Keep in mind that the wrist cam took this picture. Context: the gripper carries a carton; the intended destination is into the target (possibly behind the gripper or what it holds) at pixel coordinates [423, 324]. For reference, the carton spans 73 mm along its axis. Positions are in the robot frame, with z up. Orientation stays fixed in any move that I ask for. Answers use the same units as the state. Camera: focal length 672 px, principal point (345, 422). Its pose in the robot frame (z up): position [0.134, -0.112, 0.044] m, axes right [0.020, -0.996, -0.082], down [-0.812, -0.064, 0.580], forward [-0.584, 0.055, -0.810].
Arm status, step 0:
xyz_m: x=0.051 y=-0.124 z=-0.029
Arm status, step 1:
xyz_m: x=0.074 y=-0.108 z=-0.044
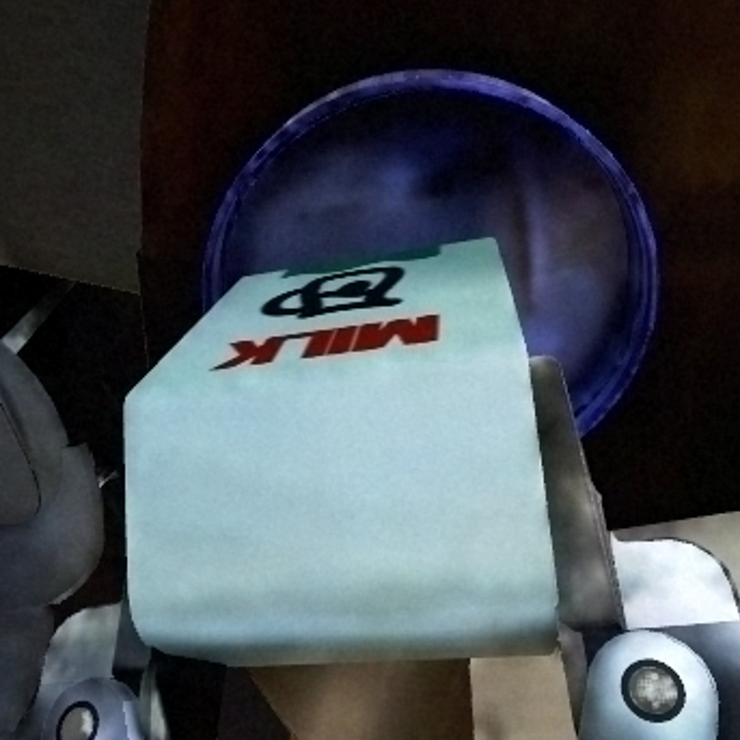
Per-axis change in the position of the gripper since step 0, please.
x=0.023 y=0.016 z=-0.015
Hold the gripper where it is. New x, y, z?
x=0.074 y=-0.108 z=-0.044
